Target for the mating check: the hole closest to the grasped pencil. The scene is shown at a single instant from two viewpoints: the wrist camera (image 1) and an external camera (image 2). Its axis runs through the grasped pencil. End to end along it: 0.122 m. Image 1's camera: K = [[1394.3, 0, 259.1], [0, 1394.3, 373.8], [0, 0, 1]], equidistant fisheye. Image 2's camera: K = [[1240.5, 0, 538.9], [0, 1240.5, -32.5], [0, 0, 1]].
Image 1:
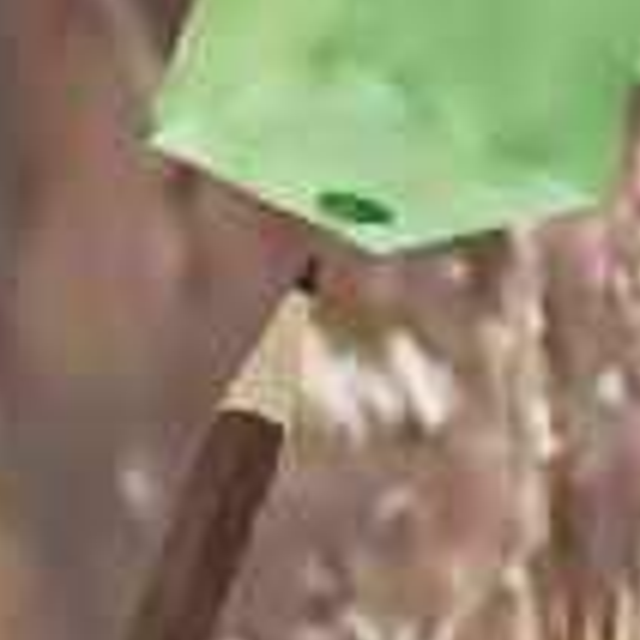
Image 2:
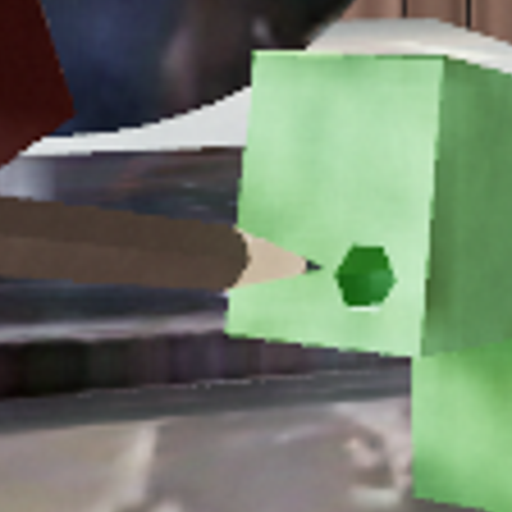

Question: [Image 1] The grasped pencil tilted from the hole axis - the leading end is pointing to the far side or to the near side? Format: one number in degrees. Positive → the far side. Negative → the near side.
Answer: 6
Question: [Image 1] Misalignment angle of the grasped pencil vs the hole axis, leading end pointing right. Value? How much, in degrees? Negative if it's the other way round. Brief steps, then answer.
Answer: Leading end at (316, 256)
30 mm back along its center line: (195, 575)
If it were straight, that would be at (207, 583)
The difference has a component of 13.5 px left
At about 12.1 px/mm, that's 13.5 / 12.1 = 1.1 mm
Its tail end leans asin(1.1 / 30) = 2° that way, so its leading end points right
Answer: 2
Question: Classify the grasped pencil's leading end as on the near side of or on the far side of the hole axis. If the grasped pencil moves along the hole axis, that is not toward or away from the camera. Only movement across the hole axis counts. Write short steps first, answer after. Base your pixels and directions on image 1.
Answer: Image 1: leading end at (316, 256), hole at (353, 208)
Image 2: leading end at (320, 267), hole at (365, 277)
Let g be the gap along the axis, d the offset away from image 1's camera, and s the offset to the right in image 1
s ≈ -1.7 mm
In image 1 it looks 5.0 mm out along the axis: 0.95 g + 0.33 d = 5.0
In image 2 it looks -1.5 mm across the axis (down is positive): 0.96 d - 0.28 s = -1.5
Solving: g = 6.0 mm, d = -2.1 mm
Answer: near side
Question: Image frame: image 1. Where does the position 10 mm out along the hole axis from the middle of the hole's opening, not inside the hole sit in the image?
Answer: (319, 310)
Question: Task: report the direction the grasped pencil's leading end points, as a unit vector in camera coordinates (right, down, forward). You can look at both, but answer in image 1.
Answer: [0.34, -0.89, 0.30]
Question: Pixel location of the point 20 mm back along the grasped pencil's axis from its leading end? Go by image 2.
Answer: (200, 255)
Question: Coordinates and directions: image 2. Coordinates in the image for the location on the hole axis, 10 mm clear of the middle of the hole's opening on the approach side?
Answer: (318, 281)
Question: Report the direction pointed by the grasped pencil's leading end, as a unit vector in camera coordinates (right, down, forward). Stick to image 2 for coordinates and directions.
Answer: [0.43, 0.27, 0.86]
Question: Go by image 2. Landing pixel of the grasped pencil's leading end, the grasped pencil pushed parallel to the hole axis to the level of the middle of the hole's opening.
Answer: (347, 266)
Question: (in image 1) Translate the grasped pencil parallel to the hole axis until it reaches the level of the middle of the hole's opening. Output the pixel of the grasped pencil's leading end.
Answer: (337, 195)
